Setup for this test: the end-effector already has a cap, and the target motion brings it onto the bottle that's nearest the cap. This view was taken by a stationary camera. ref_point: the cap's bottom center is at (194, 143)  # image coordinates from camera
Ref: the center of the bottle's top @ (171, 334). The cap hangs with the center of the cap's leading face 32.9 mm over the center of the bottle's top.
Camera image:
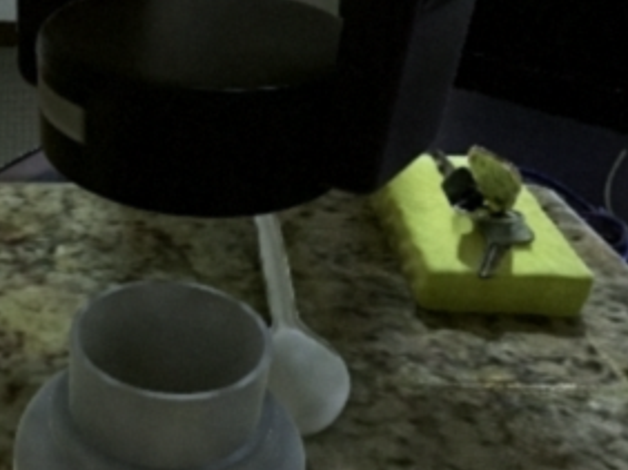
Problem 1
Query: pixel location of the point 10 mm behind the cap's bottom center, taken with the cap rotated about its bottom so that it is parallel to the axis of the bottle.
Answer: (203, 65)
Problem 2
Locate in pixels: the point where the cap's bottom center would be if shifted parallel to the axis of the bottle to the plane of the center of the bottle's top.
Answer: (172, 346)
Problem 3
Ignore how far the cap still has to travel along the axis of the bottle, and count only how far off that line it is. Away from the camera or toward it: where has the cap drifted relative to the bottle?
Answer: Toward it
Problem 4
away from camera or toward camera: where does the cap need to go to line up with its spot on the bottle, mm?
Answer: away from camera, 3.1 mm
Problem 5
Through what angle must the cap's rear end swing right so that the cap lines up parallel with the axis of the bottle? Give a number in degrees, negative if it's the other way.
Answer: 0.7
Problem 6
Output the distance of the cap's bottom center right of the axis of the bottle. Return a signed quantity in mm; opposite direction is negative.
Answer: 0.4
